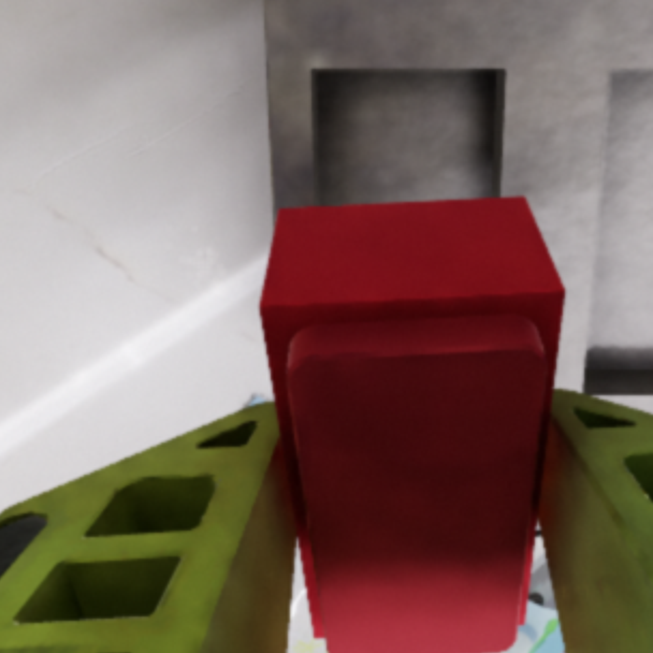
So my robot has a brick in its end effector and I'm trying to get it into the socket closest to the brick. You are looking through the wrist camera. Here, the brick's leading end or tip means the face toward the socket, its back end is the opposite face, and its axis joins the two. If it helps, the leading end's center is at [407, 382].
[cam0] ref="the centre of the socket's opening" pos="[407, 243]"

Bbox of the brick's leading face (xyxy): [277, 195, 526, 519]
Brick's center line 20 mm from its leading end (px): [417, 502]
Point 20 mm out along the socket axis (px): [411, 283]
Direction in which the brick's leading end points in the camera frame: [-0.05, -0.49, 0.87]
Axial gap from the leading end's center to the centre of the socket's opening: 34.3 mm
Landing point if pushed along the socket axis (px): [400, 289]
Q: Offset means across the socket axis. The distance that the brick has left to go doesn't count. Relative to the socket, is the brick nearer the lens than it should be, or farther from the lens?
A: Farther
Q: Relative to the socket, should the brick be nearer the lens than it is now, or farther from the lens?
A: Nearer
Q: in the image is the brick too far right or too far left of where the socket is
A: too far left
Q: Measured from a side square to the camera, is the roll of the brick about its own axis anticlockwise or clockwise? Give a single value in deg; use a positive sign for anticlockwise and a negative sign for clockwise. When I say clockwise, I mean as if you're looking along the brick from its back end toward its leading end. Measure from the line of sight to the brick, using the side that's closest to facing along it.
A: -2
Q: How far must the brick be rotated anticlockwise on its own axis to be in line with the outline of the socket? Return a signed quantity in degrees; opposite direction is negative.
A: -2
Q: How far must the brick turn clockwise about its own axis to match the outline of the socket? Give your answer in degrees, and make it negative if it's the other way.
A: 2
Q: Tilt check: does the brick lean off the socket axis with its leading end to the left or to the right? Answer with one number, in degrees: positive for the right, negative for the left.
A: 0
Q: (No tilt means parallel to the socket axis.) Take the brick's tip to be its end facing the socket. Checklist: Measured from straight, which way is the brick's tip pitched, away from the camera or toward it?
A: The tip is pitched 15° toward the camera.
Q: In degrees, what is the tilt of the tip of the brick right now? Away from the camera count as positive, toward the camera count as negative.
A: -15°
